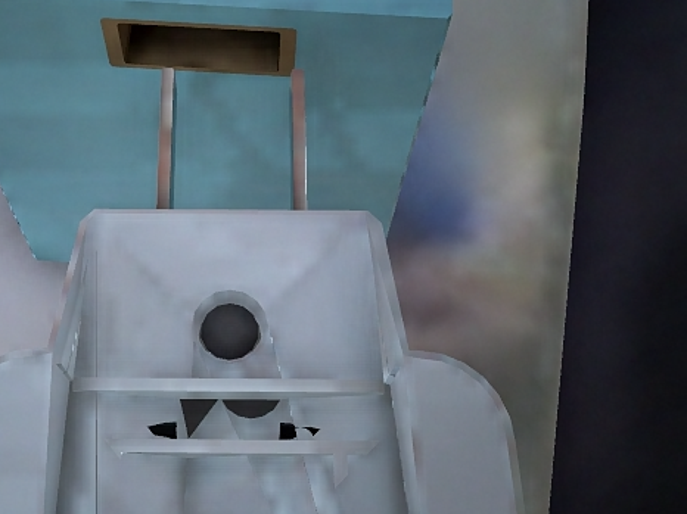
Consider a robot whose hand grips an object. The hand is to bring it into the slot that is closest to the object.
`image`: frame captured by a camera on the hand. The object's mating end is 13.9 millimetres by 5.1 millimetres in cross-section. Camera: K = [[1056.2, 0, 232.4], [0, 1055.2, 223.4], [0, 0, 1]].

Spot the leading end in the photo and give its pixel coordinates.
[233, 79]

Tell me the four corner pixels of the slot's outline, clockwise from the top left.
[116, 22], [280, 32], [278, 72], [124, 63]

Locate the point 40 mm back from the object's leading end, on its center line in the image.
[228, 493]

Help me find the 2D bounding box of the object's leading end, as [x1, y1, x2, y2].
[161, 66, 304, 92]

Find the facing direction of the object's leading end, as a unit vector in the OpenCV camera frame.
[0.01, -0.93, 0.36]

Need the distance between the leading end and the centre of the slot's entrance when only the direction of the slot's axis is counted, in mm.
3.7 mm

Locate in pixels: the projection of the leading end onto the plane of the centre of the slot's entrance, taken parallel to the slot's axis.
[235, 48]

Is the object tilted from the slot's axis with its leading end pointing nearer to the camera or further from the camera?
nearer

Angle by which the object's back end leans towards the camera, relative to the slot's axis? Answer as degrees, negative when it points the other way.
-3

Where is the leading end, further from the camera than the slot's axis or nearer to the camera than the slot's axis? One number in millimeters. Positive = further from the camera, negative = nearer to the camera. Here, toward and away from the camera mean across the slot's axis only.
-0.6

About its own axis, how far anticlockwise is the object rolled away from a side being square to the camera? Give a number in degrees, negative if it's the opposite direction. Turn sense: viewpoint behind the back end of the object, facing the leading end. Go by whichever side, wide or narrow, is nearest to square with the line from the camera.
1
